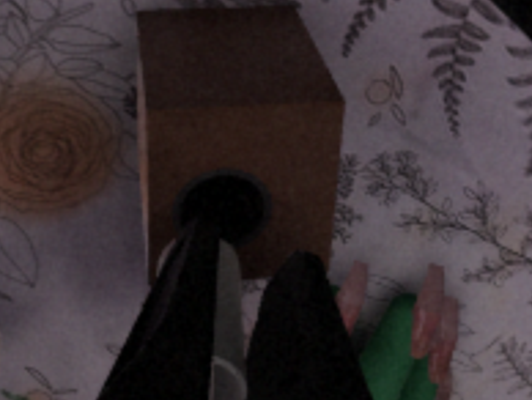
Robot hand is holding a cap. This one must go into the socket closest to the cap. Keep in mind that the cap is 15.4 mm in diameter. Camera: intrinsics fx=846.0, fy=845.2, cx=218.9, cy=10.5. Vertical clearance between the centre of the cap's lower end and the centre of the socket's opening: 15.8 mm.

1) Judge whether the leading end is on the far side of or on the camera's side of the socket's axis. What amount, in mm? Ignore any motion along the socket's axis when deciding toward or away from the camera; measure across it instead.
Camera's side, 1 mm
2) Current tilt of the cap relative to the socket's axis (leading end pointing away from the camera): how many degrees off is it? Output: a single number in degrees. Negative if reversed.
1.8
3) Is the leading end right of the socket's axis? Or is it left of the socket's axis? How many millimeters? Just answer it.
Left, 7 mm
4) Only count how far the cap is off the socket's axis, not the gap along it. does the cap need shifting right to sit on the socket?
yes
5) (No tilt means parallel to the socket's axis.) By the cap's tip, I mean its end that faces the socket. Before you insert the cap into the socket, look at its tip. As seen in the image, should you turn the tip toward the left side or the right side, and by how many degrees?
The left side, 6.0 degrees
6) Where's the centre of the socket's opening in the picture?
[222, 211]
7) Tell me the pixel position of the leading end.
[198, 264]
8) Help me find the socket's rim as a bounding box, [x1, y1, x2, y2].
[179, 175, 264, 245]
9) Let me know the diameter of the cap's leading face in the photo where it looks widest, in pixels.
81 px
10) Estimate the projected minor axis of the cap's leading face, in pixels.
65 px
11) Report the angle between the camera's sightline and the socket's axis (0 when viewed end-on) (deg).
37.9°
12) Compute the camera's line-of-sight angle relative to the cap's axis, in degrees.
39.6°
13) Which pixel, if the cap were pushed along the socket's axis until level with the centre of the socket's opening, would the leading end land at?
[190, 212]
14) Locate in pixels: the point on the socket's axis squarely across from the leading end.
[233, 262]
